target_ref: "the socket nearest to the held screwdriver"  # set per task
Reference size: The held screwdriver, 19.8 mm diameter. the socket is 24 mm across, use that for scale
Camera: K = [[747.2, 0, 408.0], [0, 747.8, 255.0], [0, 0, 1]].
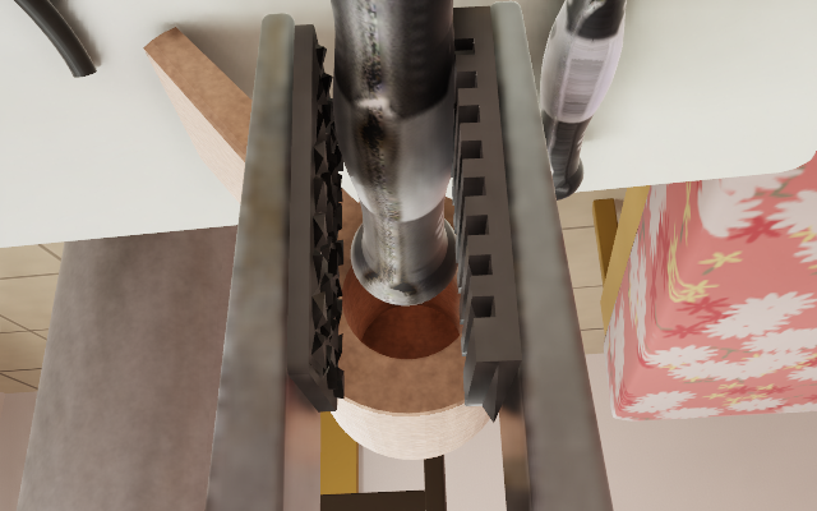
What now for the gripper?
Swing the held screwdriver's back end 3 degrees away from the camera, pivoting on its leading end. Move the held screwdriver 7.1 mm toward the camera. Then guide it straight in.
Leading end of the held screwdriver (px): [405, 258]
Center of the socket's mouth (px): [407, 295]
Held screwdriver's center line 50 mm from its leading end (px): [397, 112]
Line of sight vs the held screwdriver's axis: 21 degrees
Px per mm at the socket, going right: 5.5
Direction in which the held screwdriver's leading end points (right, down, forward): [0.02, 0.36, 0.93]
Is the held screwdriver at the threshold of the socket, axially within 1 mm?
Yes
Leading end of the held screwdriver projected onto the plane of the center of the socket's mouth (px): [405, 259]
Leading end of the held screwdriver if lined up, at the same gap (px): [407, 293]
